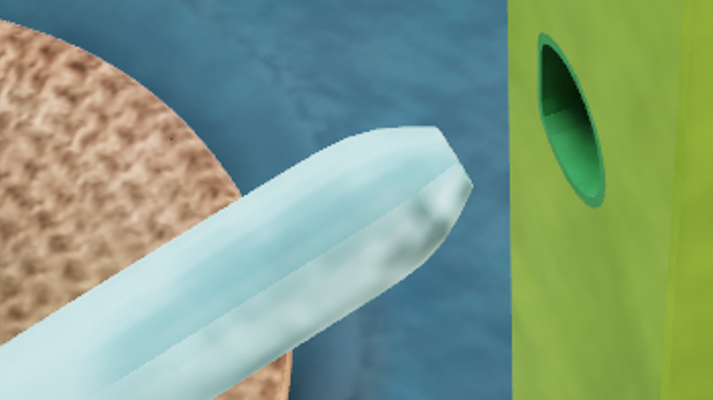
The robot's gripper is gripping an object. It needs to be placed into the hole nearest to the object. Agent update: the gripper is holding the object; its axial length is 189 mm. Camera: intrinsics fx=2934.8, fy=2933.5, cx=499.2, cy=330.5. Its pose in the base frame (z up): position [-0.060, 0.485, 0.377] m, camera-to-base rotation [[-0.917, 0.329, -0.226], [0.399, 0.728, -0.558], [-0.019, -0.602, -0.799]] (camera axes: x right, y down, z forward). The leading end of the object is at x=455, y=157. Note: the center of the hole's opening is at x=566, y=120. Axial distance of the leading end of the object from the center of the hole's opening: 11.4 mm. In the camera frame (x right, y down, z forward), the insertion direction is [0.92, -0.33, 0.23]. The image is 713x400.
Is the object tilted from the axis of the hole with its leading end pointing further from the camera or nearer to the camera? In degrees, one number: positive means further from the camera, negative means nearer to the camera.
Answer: -15
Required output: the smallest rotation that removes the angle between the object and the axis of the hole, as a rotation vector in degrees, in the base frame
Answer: [0, -20, -1]
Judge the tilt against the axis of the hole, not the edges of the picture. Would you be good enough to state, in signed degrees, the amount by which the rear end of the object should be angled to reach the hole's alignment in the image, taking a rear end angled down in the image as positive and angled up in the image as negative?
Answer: -13°
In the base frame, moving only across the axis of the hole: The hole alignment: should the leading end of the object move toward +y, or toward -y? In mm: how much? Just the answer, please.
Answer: 0.3 mm +y
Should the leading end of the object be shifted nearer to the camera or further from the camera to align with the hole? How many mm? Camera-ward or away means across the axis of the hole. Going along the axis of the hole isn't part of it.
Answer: 0.4 mm nearer
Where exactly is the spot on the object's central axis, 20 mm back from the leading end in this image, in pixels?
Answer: x=275, y=268
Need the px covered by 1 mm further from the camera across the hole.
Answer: 2.9
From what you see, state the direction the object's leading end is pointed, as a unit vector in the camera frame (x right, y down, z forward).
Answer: [0.85, -0.52, -0.05]
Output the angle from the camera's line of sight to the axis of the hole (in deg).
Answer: 74
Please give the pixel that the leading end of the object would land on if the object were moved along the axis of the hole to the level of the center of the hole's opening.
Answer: x=565, y=119
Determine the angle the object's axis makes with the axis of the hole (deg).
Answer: 20
